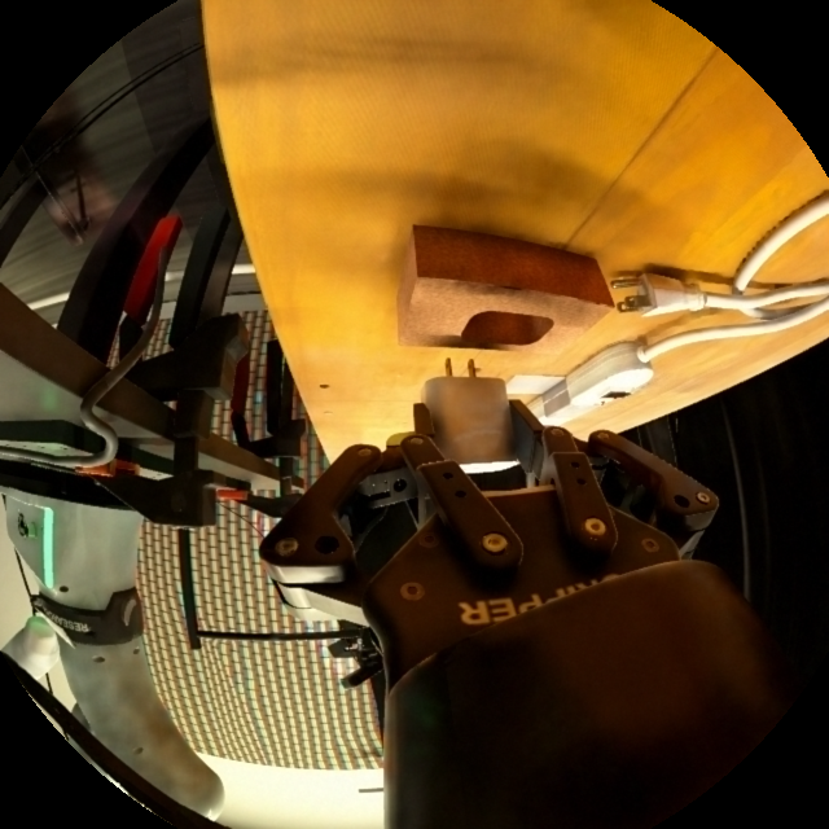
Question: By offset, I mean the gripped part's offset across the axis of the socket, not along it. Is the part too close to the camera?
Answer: No.
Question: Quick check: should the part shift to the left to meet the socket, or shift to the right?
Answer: It should shift to the right.
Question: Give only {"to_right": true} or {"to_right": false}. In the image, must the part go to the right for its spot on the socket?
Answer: {"to_right": true}
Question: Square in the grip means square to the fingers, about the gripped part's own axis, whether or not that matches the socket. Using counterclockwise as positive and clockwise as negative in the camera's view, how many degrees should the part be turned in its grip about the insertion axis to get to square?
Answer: +9.9°
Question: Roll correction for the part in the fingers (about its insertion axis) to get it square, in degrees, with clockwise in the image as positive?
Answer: -9.9°
